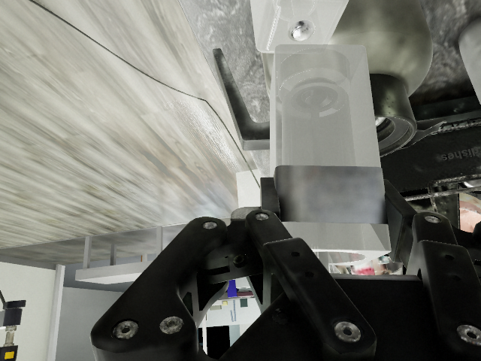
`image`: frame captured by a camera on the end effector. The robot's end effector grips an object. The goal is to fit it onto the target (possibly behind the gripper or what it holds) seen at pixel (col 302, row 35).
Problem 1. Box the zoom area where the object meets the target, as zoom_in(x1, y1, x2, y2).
zoom_in(210, 0, 380, 170)
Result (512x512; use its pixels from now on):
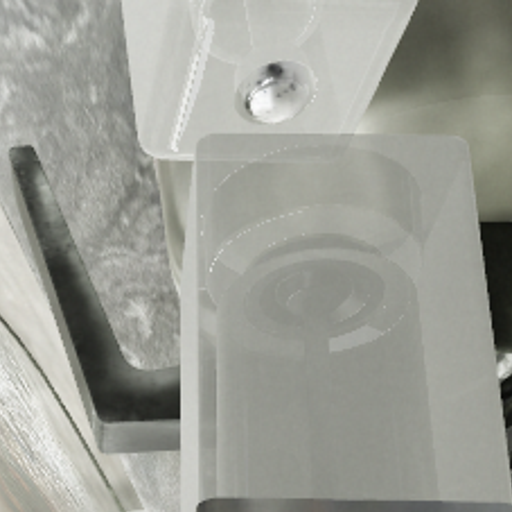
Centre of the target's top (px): x=277, y=105
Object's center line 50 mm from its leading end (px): x=323, y=457
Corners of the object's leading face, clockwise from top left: x=195, y=129, x=473, y=132, x=401, y=293, x=179, y=290
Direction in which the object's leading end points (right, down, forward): [0.03, -0.93, 0.36]
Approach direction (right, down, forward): [-0.08, -0.93, 0.37]
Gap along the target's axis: 25 mm
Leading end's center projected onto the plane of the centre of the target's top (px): x=290, y=118
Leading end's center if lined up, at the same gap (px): x=296, y=208
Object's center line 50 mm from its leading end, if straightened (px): x=354, y=455
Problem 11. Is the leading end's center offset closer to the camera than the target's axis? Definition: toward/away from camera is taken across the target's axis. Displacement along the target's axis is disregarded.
No
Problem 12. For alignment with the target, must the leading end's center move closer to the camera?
Yes
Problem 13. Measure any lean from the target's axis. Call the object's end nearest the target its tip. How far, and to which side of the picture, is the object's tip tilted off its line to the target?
6° to the right
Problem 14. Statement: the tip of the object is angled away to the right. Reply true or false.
true
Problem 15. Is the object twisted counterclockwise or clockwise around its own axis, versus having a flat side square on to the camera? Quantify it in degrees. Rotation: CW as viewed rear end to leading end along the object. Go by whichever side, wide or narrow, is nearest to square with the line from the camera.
Clockwise, 12°
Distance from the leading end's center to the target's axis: 5 mm
